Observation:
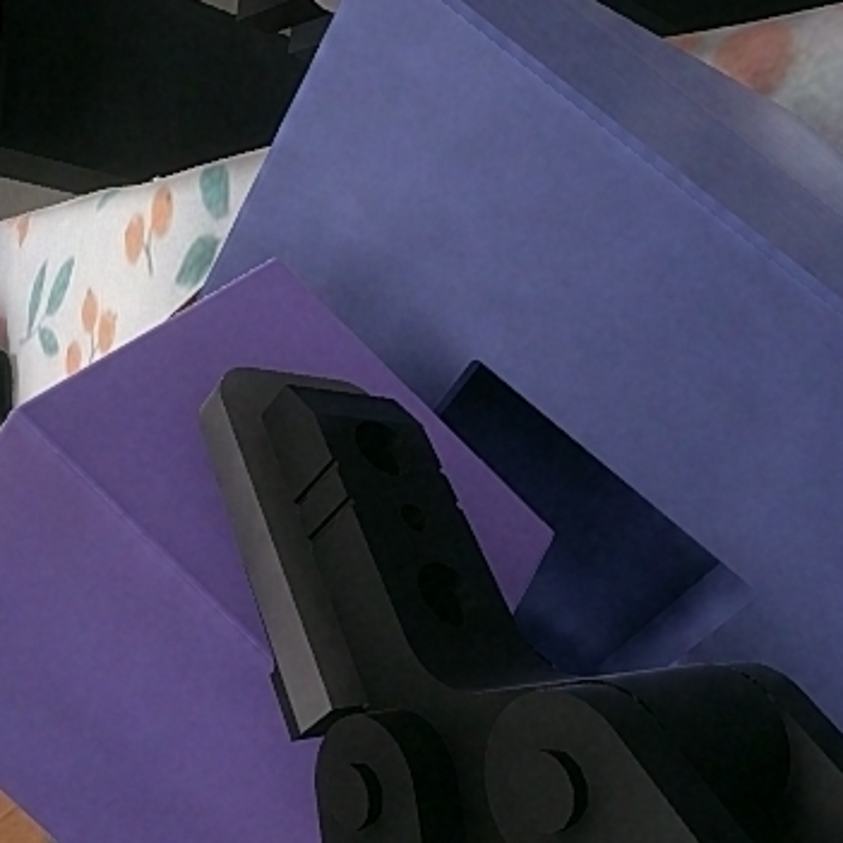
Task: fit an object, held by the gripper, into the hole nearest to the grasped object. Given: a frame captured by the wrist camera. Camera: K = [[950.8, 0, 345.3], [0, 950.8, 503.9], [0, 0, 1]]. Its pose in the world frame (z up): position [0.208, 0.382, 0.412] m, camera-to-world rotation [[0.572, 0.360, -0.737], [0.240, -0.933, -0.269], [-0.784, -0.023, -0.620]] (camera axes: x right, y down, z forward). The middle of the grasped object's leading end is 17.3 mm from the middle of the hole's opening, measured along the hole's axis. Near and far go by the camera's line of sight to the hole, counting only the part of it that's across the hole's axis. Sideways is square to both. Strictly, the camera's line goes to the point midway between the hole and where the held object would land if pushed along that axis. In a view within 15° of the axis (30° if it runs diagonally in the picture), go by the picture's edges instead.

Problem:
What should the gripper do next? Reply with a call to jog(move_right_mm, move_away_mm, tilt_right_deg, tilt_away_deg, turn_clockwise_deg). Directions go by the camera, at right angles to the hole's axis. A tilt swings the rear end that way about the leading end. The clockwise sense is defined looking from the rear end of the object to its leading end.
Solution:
jog(30.5, 1.9, -1, 0, -6)
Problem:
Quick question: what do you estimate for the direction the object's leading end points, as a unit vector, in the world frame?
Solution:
[-0.50, 0.33, -0.80]
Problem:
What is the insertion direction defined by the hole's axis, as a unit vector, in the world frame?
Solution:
[-0.48, 0.32, -0.82]
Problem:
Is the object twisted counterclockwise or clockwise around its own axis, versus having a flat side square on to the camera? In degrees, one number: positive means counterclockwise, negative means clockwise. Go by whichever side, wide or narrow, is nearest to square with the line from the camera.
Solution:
0
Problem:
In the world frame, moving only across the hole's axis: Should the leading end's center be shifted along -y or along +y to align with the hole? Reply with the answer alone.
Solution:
-y
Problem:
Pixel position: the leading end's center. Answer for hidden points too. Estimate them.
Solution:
(313, 506)
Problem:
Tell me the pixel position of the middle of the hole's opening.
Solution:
(509, 583)
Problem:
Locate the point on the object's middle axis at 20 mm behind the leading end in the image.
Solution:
(244, 578)
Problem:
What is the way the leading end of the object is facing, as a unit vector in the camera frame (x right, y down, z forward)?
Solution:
[0.43, -0.47, 0.78]
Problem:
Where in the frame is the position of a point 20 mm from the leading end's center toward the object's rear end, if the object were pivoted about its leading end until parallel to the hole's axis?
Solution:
(241, 577)
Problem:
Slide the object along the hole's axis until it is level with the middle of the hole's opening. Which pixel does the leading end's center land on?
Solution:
(364, 457)
